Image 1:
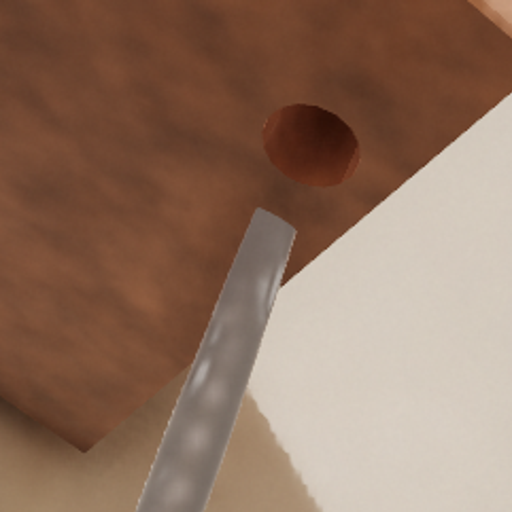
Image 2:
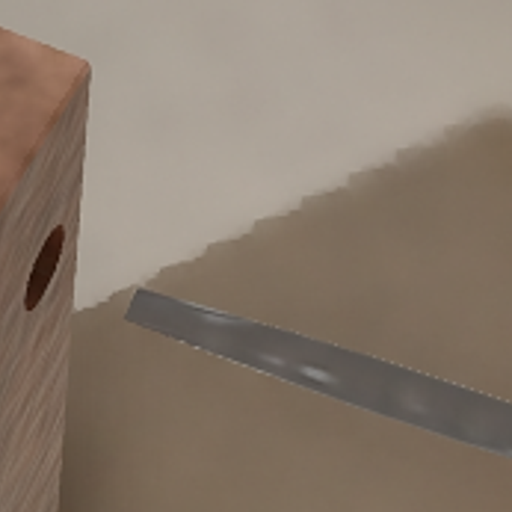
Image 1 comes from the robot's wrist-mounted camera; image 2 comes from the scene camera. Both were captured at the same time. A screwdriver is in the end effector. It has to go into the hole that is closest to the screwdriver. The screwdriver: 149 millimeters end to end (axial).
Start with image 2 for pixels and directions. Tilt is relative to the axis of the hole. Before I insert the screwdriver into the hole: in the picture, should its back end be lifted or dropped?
Dropped

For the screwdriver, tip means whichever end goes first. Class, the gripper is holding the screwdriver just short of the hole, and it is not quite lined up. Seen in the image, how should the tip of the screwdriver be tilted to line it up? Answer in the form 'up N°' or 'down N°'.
up 3°

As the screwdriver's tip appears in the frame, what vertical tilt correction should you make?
Tip tilted up
